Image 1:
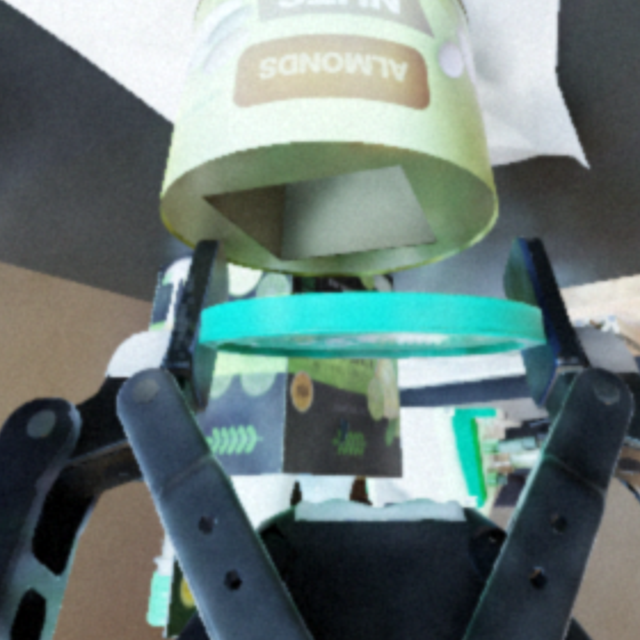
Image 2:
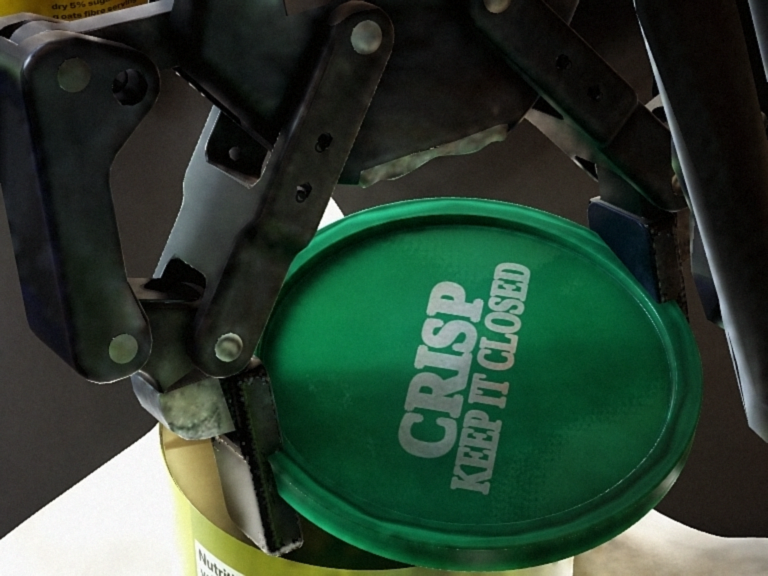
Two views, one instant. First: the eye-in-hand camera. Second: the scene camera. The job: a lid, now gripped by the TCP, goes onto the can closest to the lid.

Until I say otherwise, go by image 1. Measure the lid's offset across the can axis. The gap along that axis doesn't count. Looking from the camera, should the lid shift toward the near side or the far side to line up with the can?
Near side
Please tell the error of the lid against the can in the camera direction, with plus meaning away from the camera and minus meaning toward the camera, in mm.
+19.3 mm
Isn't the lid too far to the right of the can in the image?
Yes
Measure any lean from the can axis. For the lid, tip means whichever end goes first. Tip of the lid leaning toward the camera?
Yes
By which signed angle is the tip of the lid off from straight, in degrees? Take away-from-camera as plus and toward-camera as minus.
-7.2°
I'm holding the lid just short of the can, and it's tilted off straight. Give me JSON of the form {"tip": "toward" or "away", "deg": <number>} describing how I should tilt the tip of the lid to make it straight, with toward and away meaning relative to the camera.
{"tip": "away", "deg": 7.2}
